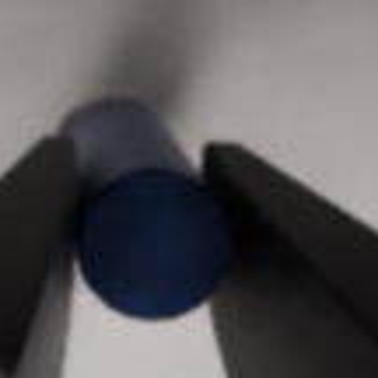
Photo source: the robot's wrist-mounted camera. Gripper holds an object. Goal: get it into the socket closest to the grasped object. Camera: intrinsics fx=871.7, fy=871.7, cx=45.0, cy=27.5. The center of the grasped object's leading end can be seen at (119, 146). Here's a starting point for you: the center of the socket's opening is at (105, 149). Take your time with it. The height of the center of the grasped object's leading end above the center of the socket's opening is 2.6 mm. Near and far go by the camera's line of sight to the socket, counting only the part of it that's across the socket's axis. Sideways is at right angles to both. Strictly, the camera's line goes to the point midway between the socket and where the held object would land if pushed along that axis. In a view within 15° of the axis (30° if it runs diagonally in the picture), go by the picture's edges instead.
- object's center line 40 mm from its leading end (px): (147, 220)
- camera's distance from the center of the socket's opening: 14.1 cm
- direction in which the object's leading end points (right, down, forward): [0.01, -0.07, 1.00]
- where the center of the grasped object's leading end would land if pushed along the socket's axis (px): (114, 145)
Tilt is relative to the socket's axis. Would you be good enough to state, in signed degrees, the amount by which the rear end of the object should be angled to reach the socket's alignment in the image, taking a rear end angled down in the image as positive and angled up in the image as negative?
-10°
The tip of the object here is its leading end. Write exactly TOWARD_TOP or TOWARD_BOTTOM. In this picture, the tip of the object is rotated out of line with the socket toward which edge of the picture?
TOWARD_TOP
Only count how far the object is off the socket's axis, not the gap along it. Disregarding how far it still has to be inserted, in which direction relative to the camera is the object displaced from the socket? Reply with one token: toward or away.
away
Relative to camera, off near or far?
Far
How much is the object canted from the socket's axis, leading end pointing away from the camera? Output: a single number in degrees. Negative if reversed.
10
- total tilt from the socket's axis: 14°
